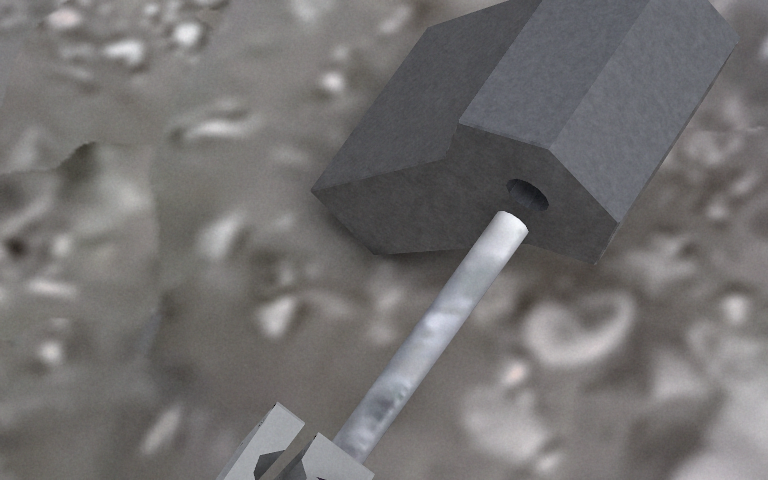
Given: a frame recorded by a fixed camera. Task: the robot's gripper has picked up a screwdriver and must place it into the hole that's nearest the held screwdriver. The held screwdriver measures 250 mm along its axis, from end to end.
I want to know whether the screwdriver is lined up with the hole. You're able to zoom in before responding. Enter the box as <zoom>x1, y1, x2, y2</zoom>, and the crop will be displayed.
<zoom>400, 150, 590, 340</zoom>
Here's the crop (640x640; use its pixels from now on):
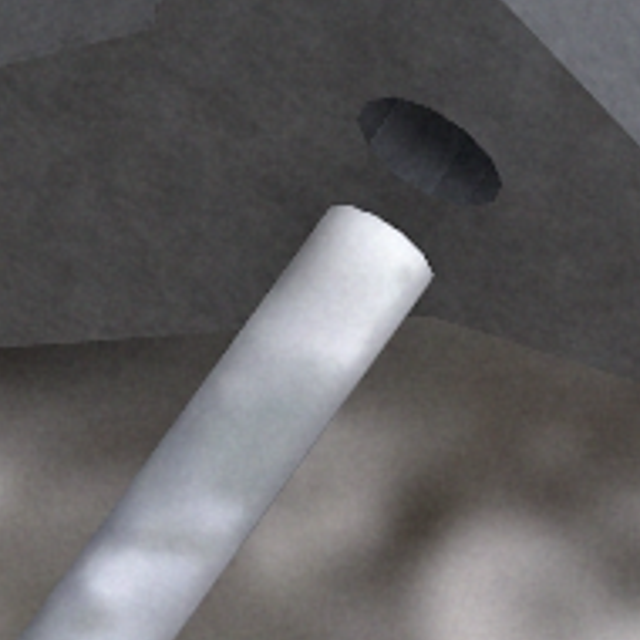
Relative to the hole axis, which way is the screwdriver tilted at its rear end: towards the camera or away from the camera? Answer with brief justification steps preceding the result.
Leading end at (380, 245)
30 mm back along its center line: (125, 595)
If it were straight, that would be at (147, 591)
The difference has a component of 18.1 px away from the camera
At about 6.1 px/mm, that's 18.1 / 6.1 = 3.0 mm
Its rear end leans asin(3.0 / 30) = 6° that way, so its leading end points towards the camera
Final answer: Away
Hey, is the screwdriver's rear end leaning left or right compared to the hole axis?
Left
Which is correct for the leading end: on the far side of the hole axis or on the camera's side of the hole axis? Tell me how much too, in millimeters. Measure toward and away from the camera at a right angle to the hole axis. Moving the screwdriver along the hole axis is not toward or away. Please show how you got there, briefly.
Leading end at (380, 245), hole at (429, 151)
Gap along the axis ≈ 8.5 mm
Pushed straight in, it lands at (444, 149)
Its miss has a component of 10.5 px towards the camera
Scale that way ≈ 6.78 px/mm
Offset = 10.5 / 6.78 = 1.5 mm
Final answer: 1.5 mm to the camera's side
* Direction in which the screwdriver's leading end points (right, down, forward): [0.57, -0.76, 0.31]
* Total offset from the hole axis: 1.7 mm
